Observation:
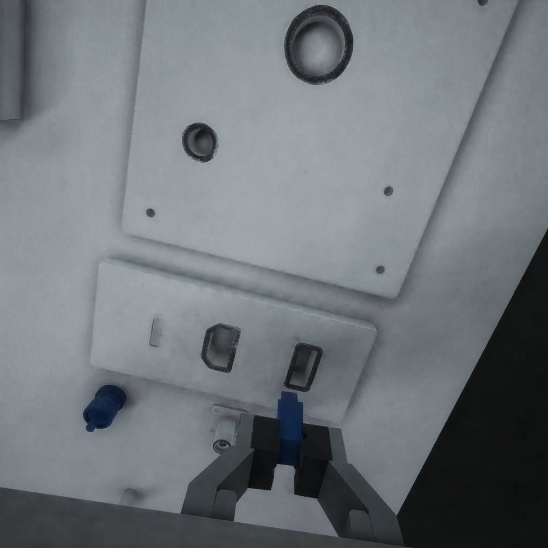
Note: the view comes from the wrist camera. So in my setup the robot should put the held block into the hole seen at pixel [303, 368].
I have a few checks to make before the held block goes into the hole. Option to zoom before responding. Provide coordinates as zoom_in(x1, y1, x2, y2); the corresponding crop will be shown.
zoom_in(210, 290, 410, 490)
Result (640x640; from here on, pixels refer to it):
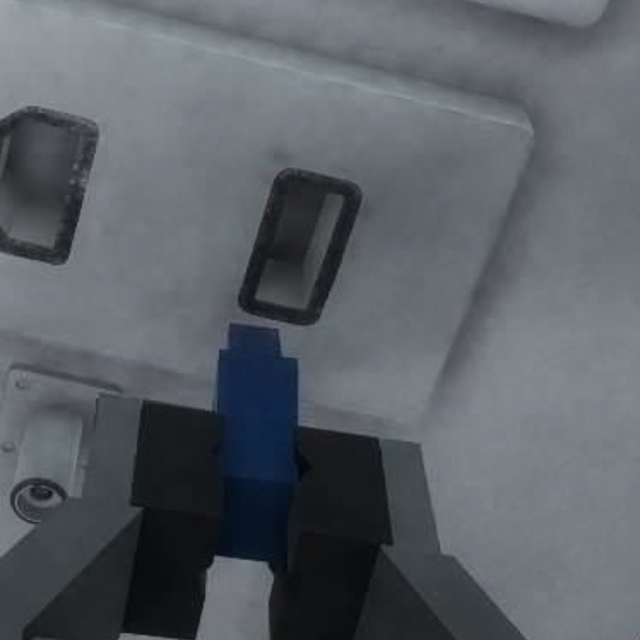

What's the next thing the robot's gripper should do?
Swing the held block's tail end 2 degrees to the left and 11 degrees further from the camera, pivoting on its leading end. Twist it 7 degrees clockwise, as seen from its tail end. Shift the held block 7.4 mm to the right and 13.1 mm nearer to the camera. Then guide it straight in.

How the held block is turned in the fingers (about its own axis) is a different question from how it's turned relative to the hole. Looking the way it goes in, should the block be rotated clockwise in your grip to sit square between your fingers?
Yes

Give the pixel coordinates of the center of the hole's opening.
(298, 249)

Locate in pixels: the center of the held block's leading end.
(245, 389)

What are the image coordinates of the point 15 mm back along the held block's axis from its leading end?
(248, 457)

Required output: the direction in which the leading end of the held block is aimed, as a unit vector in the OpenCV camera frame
[0.01, -0.18, 0.98]

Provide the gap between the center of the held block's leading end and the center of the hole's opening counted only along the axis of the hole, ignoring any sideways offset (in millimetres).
12.0

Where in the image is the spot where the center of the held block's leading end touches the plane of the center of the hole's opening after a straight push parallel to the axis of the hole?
(245, 329)
